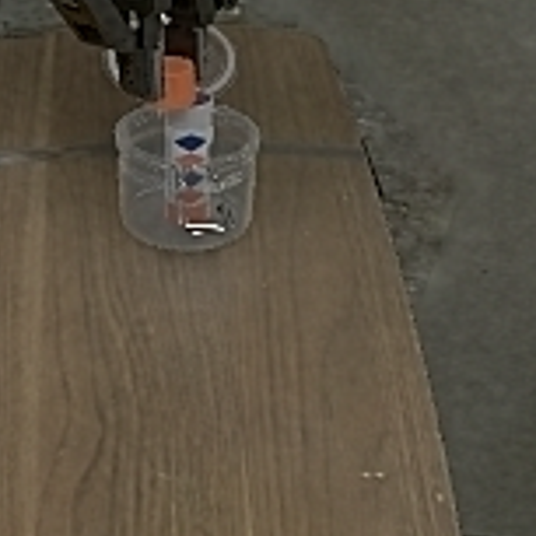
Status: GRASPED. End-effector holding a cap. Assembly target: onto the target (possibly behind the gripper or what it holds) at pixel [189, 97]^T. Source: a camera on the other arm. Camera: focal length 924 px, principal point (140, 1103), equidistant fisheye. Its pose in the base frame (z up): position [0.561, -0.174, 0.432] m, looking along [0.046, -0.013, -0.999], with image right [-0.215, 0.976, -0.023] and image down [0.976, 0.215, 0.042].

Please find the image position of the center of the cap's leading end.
(169, 99)
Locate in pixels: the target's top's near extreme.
(189, 107)
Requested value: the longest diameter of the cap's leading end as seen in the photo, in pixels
52 px
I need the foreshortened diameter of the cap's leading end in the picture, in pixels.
20 px
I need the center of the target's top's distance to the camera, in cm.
60.4 cm
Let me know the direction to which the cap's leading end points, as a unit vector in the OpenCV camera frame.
[0.07, -0.02, 1.00]
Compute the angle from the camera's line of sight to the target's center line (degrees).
60 degrees
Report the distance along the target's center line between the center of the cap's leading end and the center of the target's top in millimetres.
Can't tell exactly at this size: roughly 0 to 23 mm. A closer look would settle it.
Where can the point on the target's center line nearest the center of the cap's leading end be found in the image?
(189, 90)
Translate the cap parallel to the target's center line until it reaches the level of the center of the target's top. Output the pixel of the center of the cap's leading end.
(169, 106)
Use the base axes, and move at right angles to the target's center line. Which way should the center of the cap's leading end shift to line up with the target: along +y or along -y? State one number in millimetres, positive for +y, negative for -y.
+7.8
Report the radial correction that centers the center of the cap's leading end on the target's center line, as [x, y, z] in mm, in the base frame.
[-13.8, 7.8, 0.0]
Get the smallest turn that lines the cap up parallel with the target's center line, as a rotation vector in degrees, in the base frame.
[-3, 1, 0]
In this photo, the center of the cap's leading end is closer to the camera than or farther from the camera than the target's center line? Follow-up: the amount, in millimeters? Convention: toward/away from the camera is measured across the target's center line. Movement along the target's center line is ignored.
Unclear from this view: somewhere between 21.0 mm closer and 2.0 mm closer. A closer look or another angle would help.
